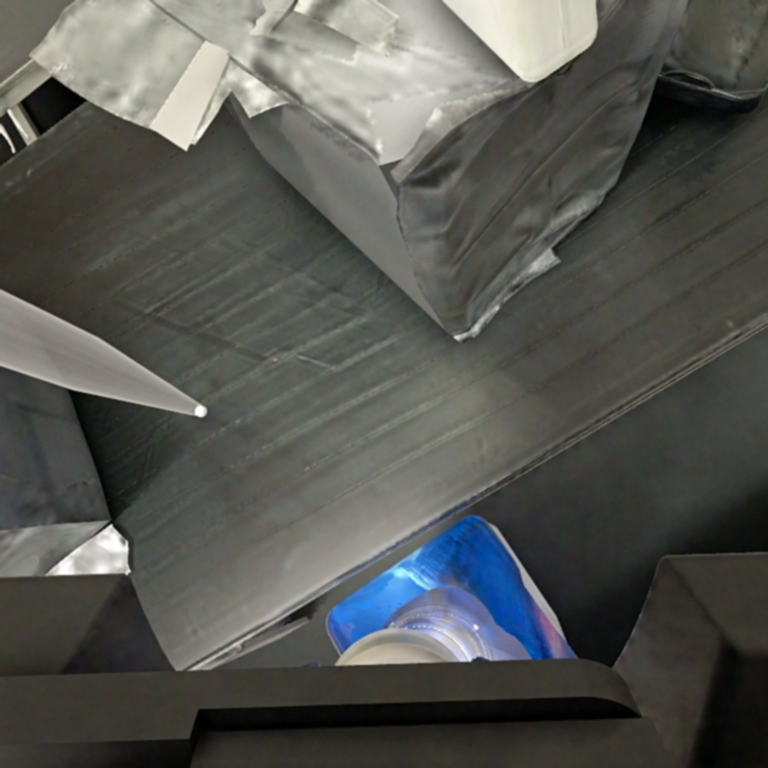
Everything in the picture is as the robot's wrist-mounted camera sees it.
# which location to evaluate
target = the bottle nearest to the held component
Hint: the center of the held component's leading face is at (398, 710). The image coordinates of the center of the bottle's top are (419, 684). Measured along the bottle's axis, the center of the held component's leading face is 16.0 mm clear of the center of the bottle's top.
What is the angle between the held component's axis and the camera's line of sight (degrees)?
13

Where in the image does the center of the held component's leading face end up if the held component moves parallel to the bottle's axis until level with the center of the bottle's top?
(409, 694)

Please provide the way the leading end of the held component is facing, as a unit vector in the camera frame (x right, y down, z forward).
[0.01, 0.27, 0.96]

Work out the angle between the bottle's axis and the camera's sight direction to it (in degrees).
16

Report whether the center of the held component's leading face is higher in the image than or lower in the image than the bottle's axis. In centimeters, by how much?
0.3 cm lower

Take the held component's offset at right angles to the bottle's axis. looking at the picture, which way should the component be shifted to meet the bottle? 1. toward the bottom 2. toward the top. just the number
2

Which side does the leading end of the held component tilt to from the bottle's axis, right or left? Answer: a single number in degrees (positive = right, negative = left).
-12

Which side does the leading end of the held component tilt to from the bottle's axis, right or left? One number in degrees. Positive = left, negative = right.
12
